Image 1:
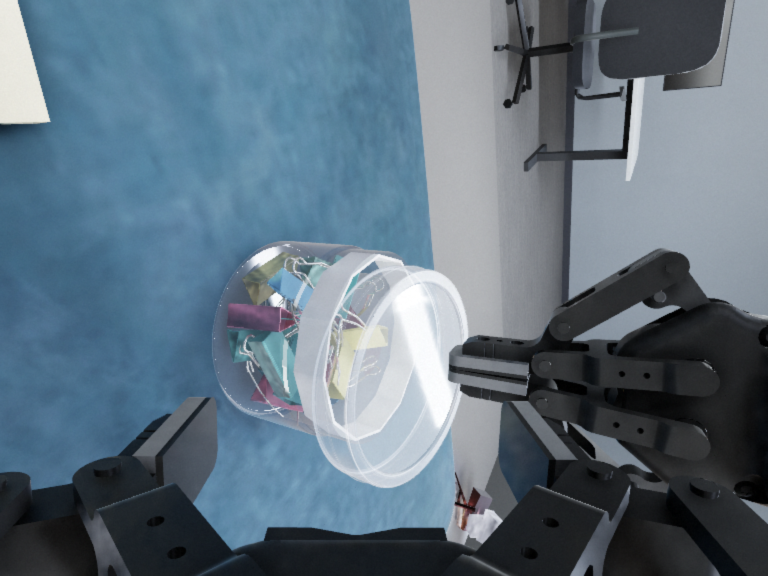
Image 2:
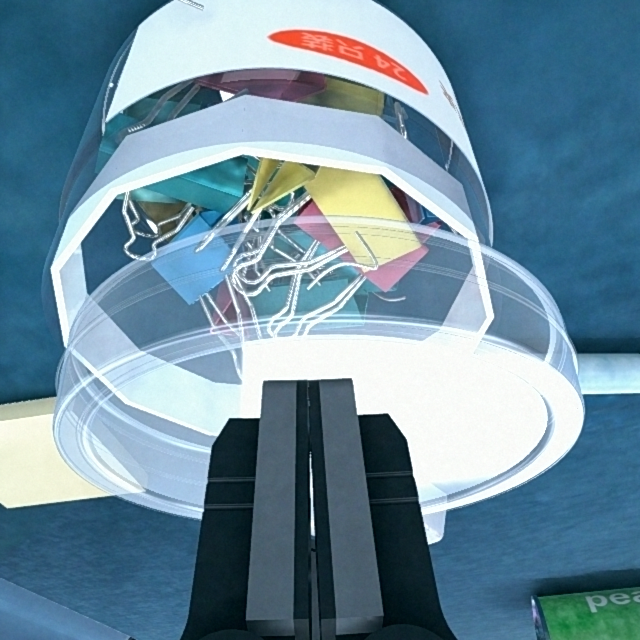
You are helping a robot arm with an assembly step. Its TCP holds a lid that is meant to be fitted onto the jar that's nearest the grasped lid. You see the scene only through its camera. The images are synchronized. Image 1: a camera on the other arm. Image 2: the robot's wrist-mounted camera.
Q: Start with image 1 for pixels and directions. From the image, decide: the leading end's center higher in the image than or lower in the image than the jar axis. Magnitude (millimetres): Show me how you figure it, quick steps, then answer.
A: Leading end at (385,368), jar at (379,346)
Gap along the axis ≈ 7.4 mm
Pushed straight on, it lands at (372,366)
Its miss has a component of 20.5 px down in the image
Scale that way ≈ 2.03 px/mm
Offset = 20.5 / 2.03 = 10.1 mm
=> Lower, 10.1 mm

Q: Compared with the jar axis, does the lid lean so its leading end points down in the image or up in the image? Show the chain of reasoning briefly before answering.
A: Leading end at (385,368)
10 mm back along its center line: (402,373)
If it were straight, that would be at (404,372)
The difference has a component of 1.0 px down in the image
At about 2.14 px/mm, that's 1.0 / 2.14 = 0.5 mm
Its back end leans asin(0.5 / 10) = 3° that way, so its leading end points up in the image
=> Up

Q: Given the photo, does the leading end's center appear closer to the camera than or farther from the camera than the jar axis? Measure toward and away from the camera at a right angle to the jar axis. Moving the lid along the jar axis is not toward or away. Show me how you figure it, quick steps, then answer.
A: Image 1: leading end at (385,368), jar at (379,346)
Image 2: leading end at (317,375), jar at (276,332)
Let g be the gap along the axis, d the offset away from image 1's camera, and s the offset downward in image 1
s ≈ 10.1 mm
In image 1 it looks 5.1 mm out along the axis: 0.88 g + 0.48 d - 0.01 s = 5.1
In image 2 it looks 9.0 mm out along the axis: 0.77 g - 0.62 d + 0.17 s = 9.0
Solving: g = 7.3 mm, d = -2.6 mm
=> Closer

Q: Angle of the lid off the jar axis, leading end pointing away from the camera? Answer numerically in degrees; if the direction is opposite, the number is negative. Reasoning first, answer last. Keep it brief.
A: Leading end at (385,368)
10 mm back along its center line: (402,373)
If it were straight, that would be at (404,372)
The difference has a component of 1.1 px closer to the camera
At about 0.9 px/mm, that's 1.1 / 0.9 = 1.2 mm
Its back end leans asin(1.2 / 10) = 7° that way, so its leading end points farther from the camera
=> 7
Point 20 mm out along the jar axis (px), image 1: (415,353)
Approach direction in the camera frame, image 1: [-0.87, -0.10, 0.49]
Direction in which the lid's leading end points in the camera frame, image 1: [-0.80, -0.12, 0.59]
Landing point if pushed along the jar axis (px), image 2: (316,348)

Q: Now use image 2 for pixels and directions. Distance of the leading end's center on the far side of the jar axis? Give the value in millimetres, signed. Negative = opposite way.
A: 5.6

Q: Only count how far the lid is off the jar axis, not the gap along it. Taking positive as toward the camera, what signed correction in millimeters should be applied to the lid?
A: +5.6 mm

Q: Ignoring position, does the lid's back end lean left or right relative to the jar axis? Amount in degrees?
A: 0°
